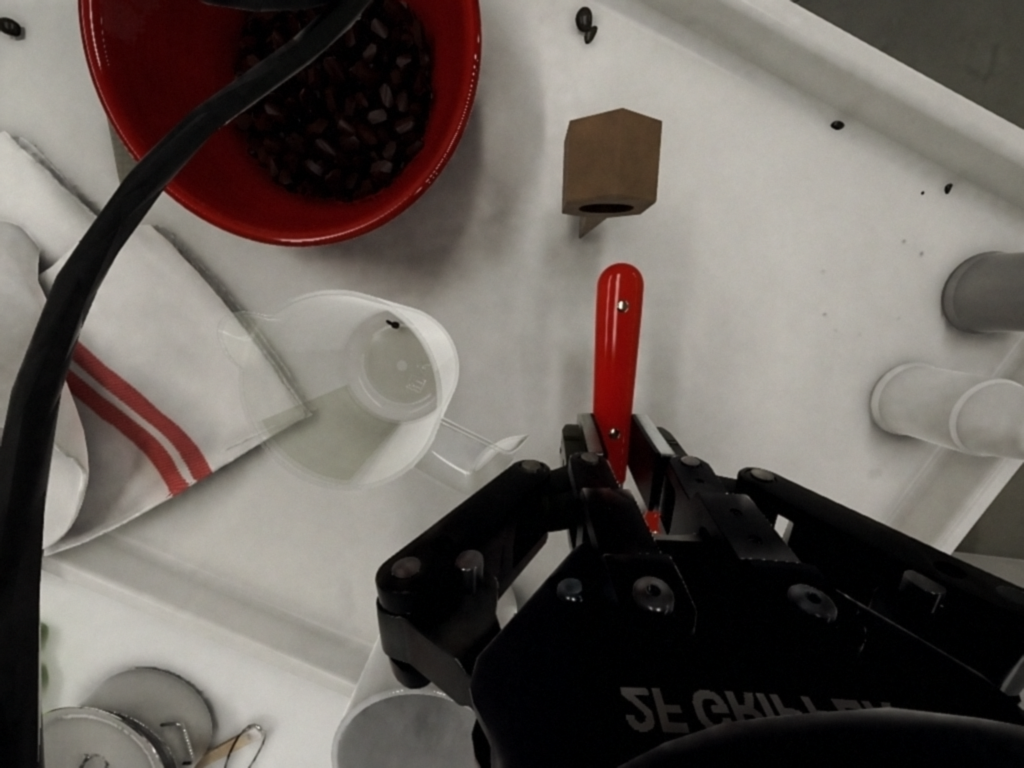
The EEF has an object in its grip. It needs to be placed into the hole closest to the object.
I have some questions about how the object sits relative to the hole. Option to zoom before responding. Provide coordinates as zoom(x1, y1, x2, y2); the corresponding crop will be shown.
zoom(480, 130, 750, 400)
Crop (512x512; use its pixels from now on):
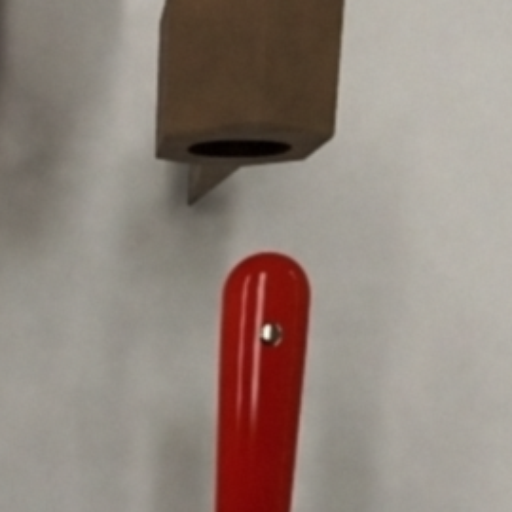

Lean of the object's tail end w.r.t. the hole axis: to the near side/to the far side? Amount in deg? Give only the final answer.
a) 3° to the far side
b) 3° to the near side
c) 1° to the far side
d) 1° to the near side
b

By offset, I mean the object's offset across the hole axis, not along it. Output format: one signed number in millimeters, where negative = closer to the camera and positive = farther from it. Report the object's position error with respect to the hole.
-5
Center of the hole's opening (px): (239, 149)
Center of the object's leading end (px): (268, 252)
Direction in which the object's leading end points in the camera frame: [0.03, -0.99, -0.14]
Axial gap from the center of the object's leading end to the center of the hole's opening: 21 mm
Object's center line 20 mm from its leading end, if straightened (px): (262, 353)
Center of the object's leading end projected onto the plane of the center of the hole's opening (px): (275, 141)
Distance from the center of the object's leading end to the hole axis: 9 mm
